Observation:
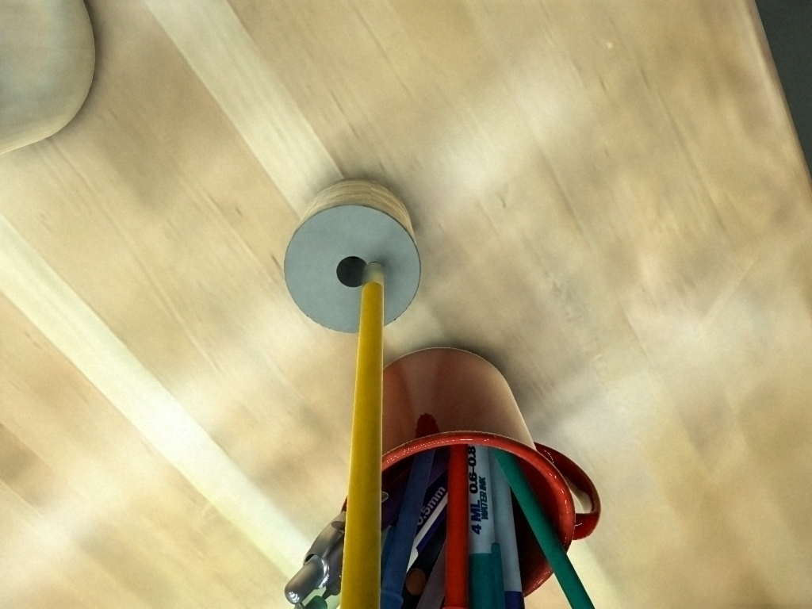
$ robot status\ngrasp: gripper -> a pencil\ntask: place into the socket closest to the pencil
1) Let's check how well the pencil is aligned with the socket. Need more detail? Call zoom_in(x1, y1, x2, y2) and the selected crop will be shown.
zoom_in(320, 210, 440, 330)
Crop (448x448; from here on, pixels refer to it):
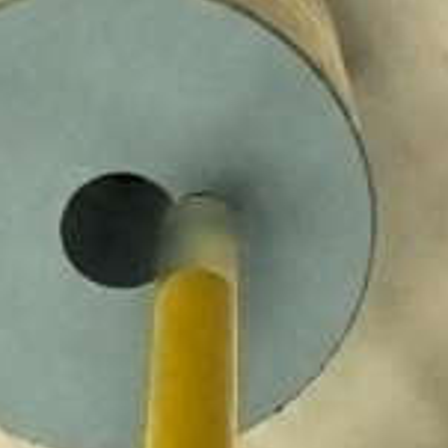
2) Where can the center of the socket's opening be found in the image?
(121, 231)
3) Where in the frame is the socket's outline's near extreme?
(124, 172)
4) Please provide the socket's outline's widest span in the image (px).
124
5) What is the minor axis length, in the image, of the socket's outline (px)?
115
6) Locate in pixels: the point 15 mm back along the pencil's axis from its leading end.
(197, 303)
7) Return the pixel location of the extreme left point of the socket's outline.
(59, 228)
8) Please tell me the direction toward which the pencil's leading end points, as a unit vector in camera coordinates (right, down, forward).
[-0.03, -0.56, 0.83]
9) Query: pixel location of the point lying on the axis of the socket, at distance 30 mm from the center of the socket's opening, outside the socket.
(110, 349)
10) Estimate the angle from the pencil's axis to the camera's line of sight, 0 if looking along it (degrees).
30.3
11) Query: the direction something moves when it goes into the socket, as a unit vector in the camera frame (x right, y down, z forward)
[-0.06, -0.38, 0.92]
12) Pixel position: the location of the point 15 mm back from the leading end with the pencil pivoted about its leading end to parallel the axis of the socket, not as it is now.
(201, 272)
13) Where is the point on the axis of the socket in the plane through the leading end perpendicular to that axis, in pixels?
(120, 242)
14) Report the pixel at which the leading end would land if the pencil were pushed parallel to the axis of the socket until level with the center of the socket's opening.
(200, 206)
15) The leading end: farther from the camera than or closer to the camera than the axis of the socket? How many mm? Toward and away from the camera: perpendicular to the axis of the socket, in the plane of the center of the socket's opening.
3 mm closer
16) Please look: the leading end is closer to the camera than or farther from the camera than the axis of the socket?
Closer
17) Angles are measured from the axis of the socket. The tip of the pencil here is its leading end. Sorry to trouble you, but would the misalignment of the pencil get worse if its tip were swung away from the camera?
No
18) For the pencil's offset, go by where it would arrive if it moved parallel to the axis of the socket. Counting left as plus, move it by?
7 mm
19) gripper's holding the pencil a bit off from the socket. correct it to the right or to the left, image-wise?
to the left
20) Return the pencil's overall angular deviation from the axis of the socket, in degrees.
11.8
